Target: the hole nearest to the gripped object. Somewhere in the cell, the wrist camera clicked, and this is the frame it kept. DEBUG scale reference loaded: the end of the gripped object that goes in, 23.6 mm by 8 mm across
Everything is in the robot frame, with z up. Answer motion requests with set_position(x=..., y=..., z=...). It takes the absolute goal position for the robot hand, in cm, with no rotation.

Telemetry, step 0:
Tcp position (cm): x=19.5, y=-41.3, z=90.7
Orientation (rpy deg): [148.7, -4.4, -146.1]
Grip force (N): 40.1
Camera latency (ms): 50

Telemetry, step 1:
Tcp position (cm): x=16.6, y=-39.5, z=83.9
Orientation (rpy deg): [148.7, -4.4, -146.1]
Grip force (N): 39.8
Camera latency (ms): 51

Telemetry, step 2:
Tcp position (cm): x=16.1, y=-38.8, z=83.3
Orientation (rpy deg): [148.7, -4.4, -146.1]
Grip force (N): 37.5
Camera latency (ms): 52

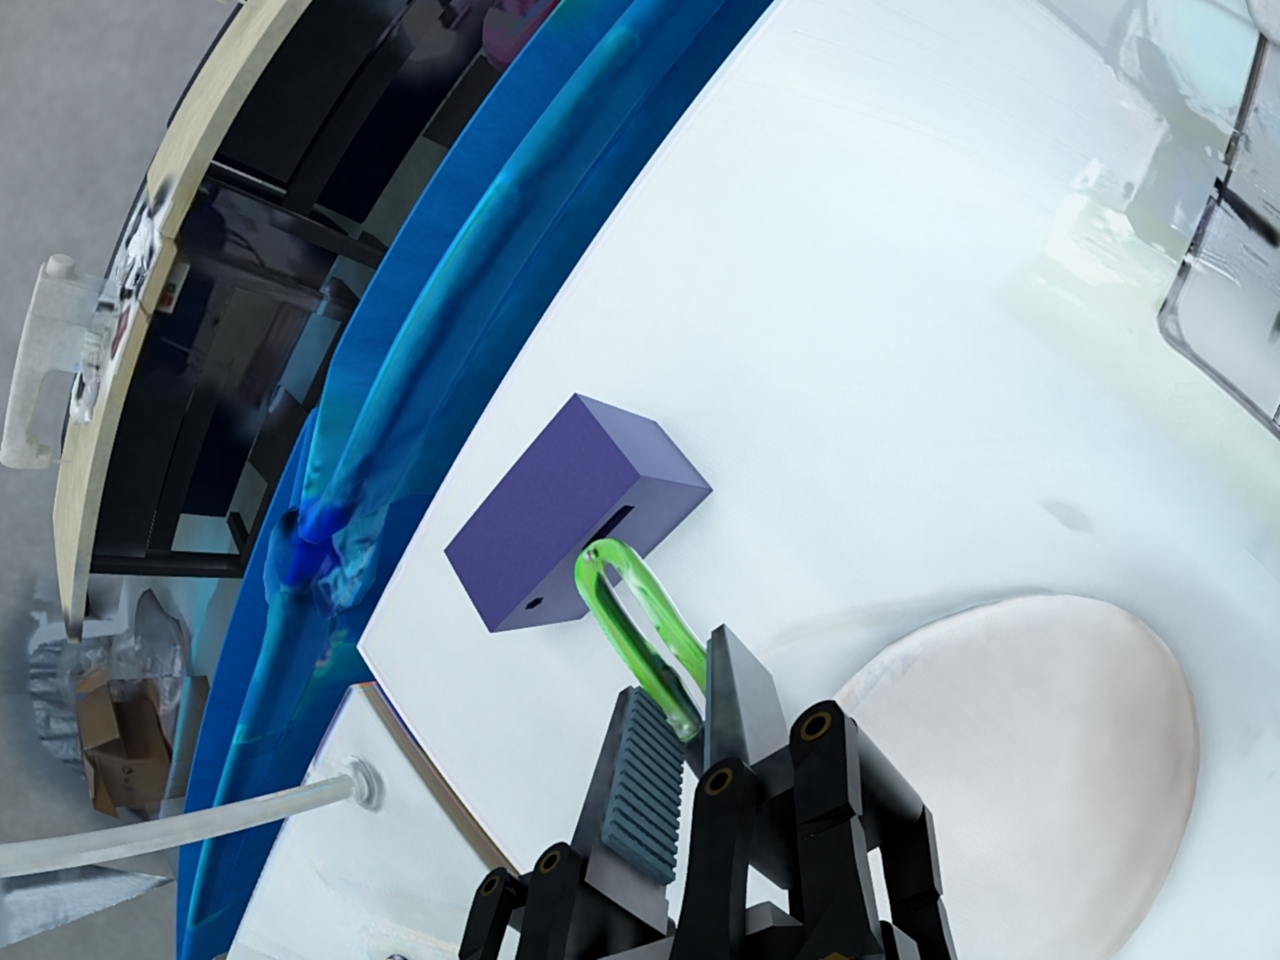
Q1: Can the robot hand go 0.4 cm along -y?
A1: set_position(x=16.1, y=-39.2, z=83.3)

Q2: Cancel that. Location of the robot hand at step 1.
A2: x=16.6, y=-39.5, z=83.9
